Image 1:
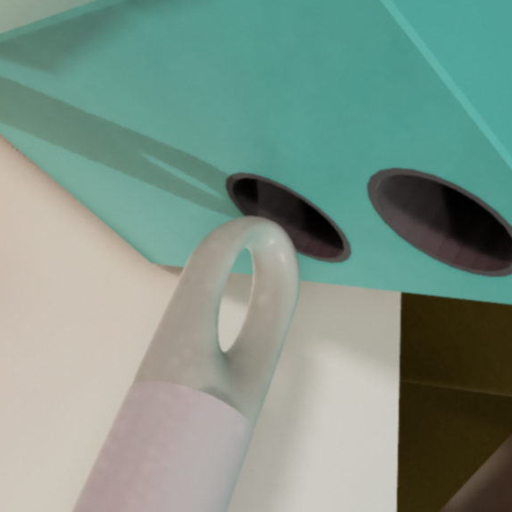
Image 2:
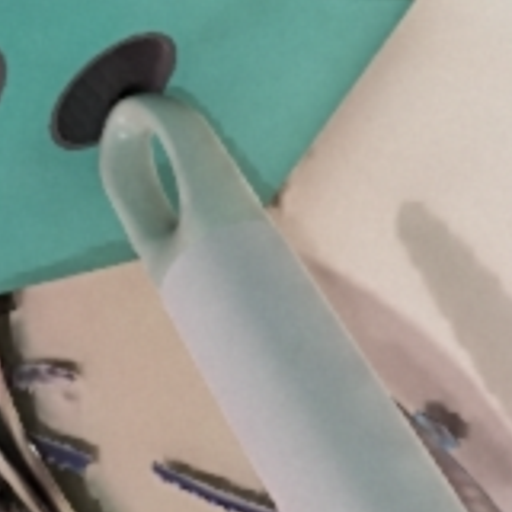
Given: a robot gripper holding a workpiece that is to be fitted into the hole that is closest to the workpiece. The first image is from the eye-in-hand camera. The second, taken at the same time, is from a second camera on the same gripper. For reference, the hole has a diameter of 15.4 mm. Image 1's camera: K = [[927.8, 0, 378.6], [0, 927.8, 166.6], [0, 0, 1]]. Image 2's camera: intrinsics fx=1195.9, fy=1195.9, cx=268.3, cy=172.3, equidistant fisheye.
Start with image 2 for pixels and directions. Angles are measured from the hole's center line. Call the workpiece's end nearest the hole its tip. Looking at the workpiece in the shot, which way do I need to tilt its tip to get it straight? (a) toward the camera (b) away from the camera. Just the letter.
a
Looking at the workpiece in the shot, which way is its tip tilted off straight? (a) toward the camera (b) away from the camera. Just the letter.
b
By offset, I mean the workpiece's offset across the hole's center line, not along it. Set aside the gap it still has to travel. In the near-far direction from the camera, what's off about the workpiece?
It's too far from the camera.
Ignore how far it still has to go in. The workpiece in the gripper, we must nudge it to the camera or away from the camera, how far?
To the camera, 1.8 mm.
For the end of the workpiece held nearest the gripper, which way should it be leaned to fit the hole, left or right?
right
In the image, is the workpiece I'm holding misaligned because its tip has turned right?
Yes
